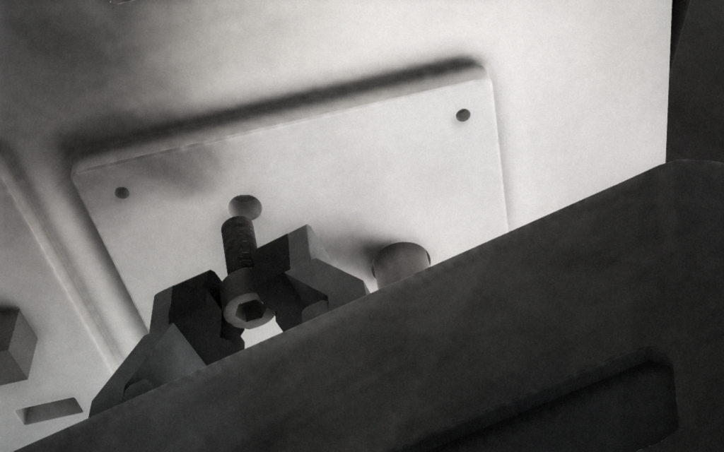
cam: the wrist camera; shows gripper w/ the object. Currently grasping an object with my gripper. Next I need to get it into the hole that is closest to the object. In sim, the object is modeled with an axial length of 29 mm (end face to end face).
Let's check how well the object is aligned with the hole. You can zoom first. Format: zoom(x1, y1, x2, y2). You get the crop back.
zoom(120, 150, 330, 360)
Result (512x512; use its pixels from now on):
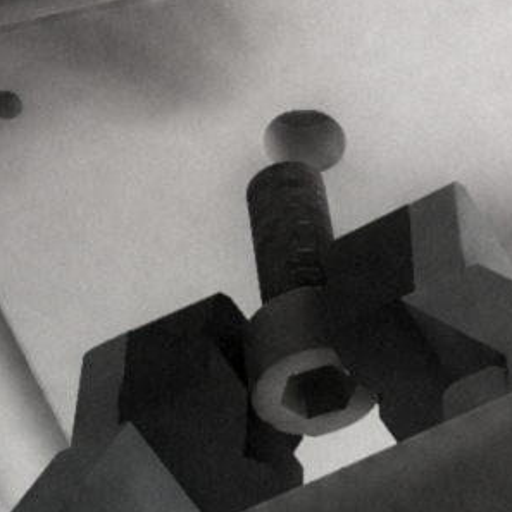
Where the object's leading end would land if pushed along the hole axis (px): (284, 115)
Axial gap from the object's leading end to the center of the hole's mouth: 13 mm
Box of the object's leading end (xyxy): [245, 159, 324, 216]
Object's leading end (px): (285, 188)

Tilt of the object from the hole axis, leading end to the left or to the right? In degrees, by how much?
Left, 6°

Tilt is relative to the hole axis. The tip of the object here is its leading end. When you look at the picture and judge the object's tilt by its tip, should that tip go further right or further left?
The tip should go further right.

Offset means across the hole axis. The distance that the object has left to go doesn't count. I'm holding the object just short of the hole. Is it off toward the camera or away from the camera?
It's off toward the camera.

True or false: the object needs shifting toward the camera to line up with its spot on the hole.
False
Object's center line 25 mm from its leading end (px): (313, 366)
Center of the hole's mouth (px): (303, 143)
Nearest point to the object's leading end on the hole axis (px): (305, 216)

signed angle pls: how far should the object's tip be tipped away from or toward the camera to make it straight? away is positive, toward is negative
+5°

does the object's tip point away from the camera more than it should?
no
